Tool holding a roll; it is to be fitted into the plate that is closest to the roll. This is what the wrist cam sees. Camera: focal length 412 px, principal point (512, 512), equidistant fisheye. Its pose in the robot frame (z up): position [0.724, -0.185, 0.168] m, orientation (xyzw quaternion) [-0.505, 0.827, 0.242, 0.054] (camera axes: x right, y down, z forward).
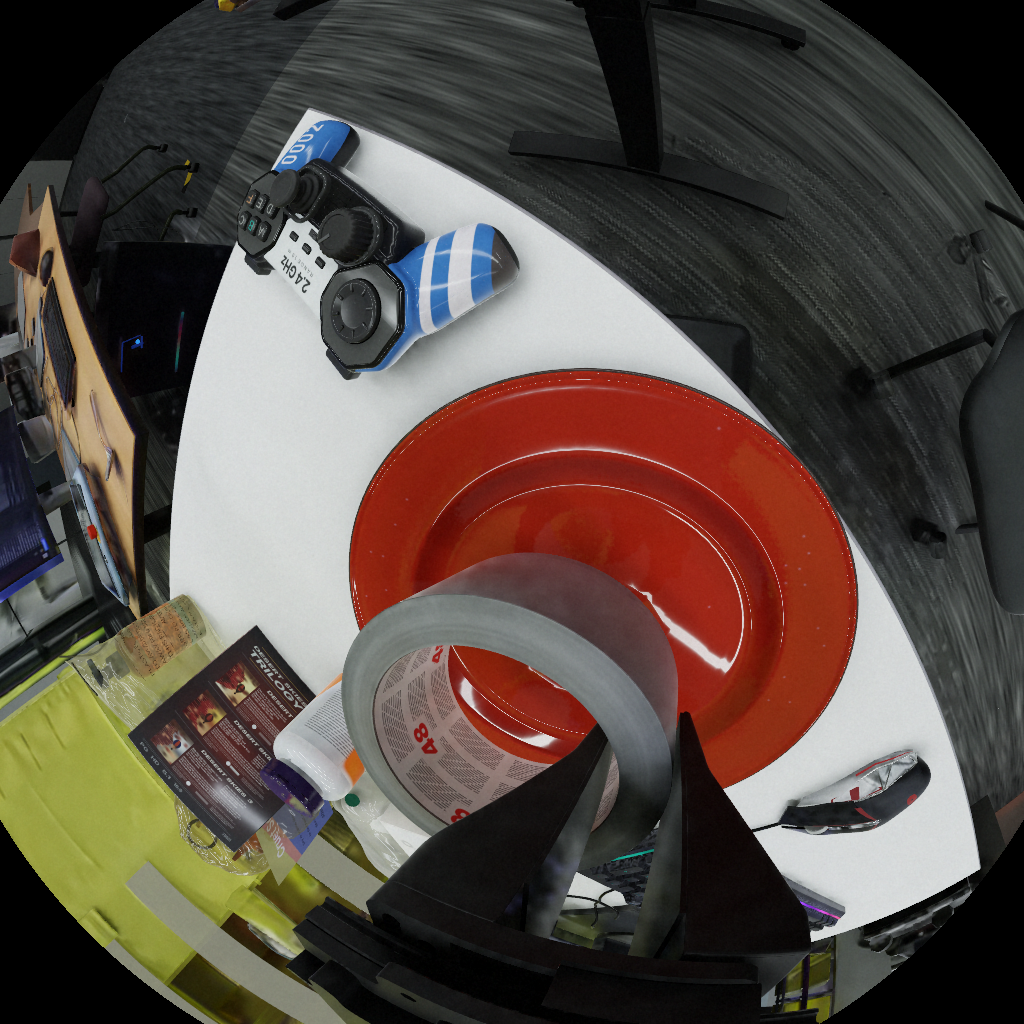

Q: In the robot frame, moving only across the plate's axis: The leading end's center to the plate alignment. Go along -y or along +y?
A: +y
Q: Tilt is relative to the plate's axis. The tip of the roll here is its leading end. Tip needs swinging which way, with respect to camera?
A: Toward the camera.
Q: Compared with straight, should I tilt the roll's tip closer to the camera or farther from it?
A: Closer to the camera.
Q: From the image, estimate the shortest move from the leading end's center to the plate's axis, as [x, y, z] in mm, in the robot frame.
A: [-21.8, 1.5, 0.0]
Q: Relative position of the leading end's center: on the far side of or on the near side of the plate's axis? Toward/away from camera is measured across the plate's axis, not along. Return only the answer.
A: Near side
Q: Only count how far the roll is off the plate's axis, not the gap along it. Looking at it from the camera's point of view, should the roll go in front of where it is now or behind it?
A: behind
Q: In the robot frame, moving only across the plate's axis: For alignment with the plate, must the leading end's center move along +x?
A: No
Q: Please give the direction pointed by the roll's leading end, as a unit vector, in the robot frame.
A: [-0.22, 0.08, -0.97]
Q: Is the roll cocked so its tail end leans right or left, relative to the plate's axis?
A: Left
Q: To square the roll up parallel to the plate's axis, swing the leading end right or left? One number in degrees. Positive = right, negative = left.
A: -5
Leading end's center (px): (537, 687)
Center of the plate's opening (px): (578, 666)
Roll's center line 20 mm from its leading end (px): (518, 715)
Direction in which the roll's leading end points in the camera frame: [0.36, -0.11, 0.92]
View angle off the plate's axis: 43°
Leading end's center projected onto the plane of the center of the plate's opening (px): (561, 630)
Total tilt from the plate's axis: 14°
